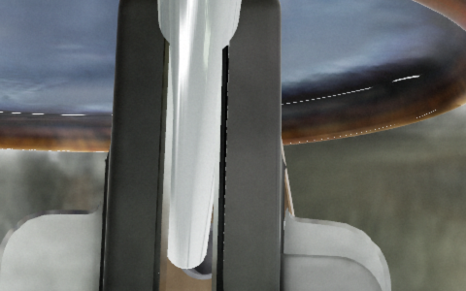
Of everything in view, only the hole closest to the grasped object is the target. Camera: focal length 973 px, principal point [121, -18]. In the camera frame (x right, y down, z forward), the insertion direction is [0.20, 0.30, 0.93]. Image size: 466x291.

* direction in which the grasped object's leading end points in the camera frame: [0.05, 0.46, 0.89]
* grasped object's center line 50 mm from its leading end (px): [189, 190]
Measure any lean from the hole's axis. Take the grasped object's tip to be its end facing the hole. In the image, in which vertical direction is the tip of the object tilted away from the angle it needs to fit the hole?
Down
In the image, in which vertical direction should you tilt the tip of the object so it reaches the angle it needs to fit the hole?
Up
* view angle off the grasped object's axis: 12.2°
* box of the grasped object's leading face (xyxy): [165, 227, 206, 268]
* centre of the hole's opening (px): [202, 250]
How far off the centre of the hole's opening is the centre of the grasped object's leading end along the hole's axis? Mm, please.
Hard to tell when looking along the axis: probably 0 to 21 mm. A side view would settle it.
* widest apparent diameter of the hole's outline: 49 px
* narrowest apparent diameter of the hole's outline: 47 px
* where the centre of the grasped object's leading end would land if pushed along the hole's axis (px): [190, 249]
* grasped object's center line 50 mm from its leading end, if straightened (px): [150, 235]
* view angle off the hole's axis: 7.3°
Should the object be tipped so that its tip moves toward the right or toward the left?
Its tip should move toward the right.
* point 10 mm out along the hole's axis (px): [197, 248]
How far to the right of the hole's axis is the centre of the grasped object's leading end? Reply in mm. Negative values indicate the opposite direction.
-2.9
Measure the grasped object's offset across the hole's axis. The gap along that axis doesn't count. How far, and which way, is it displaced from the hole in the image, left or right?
2.9 mm left
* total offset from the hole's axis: 2.9 mm
